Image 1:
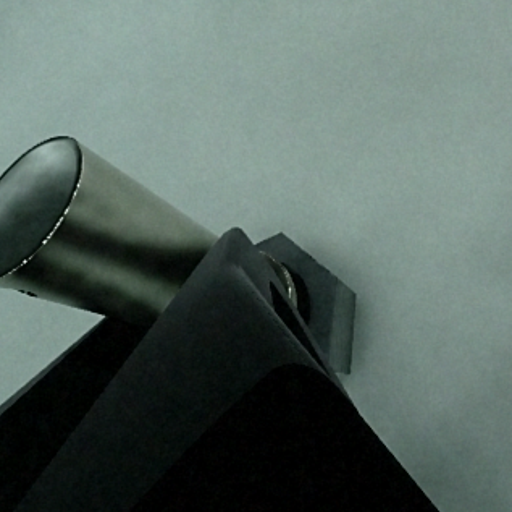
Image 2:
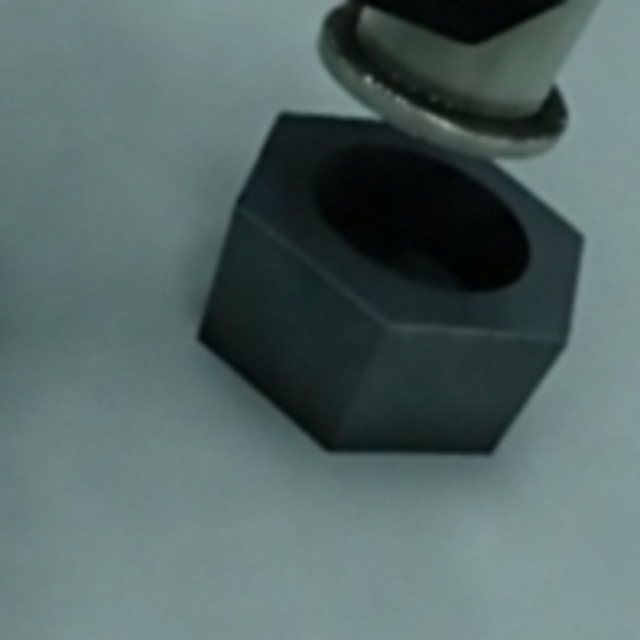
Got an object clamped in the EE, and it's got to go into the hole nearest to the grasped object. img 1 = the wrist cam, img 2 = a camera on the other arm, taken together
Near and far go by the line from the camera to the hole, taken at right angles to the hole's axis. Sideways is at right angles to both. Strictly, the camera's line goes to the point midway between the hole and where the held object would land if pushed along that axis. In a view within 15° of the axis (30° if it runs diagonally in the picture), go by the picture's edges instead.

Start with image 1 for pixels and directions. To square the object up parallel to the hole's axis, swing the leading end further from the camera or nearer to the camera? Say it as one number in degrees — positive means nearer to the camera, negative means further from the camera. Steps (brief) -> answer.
If it were straight, the object would be seen about 28° from end-on
It's seen about 29° from end-on
Its back end leans 29 - 28 = 1° further from the camera, so its leading end points nearer to the camera
Answer: -1
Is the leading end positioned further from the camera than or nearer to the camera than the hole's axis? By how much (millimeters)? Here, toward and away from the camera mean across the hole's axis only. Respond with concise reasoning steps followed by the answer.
Image 1: leading end at (248, 306), hole at (267, 307)
Image 2: leading end at (439, 84), hole at (422, 214)
Let g be the gap along the axis, d the offset away from image 1's camera, and s the offset downward in image 1
s ≈ 1.6 mm
In image 1 it looks 4.5 mm out along the axis: 0.43 g + 0.9 d - 0.01 s = 4.5
In image 2 it looks 14.9 mm out along the axis: 0.81 g + 0.48 d + 0.33 s = 14.9
Solving: g = 20.6 mm, d = -4.8 mm
Answer: Nearer, 4.8 mm
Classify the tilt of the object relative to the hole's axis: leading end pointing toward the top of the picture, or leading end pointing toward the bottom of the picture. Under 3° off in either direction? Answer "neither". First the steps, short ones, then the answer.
Leading end at (248, 306)
50 mm back along its center line: (101, 237)
If it were straight, that would be at (101, 246)
The difference has a component of 8.6 px toward the top of the picture
At about 7.3 px/mm, that's 8.6 / 7.3 = 1.2 mm
Its back end leans asin(1.2 / 50) = 1° that way, so its leading end points toward the bottom of the picture
Answer: neither
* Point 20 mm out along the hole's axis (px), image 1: (235, 293)
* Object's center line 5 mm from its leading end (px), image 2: (455, 51)
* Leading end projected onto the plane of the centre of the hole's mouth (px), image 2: (383, 212)
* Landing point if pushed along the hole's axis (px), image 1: (279, 318)
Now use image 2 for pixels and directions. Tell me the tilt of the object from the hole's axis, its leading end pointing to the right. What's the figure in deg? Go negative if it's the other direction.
-2
